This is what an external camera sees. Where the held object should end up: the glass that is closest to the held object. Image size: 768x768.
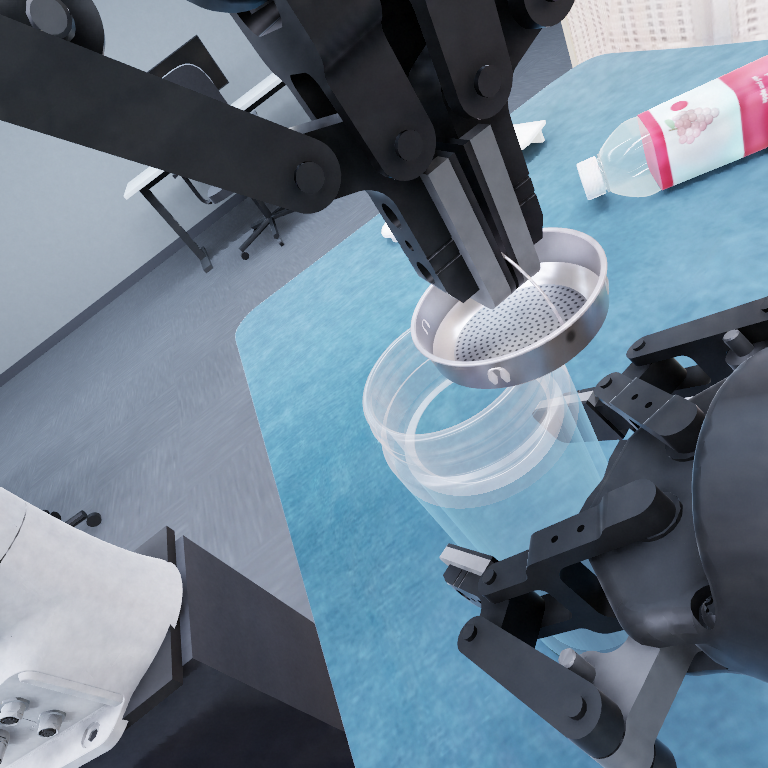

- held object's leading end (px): [518, 331]
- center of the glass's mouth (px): [441, 364]
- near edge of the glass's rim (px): [465, 419]
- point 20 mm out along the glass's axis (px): [413, 320]
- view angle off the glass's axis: 53°
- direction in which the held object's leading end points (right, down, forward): [0.48, 0.65, 0.59]
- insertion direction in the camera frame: [0.49, 0.65, 0.58]
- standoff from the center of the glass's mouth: 13.0 mm
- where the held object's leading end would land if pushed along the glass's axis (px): [534, 364]
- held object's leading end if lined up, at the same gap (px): [423, 336]

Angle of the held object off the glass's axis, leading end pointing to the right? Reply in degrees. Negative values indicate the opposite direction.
-1

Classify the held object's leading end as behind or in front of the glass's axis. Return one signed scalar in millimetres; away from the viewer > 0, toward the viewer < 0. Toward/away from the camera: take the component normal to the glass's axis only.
-21.1

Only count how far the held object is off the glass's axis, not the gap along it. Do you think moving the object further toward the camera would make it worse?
Yes
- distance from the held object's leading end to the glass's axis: 32.1 mm
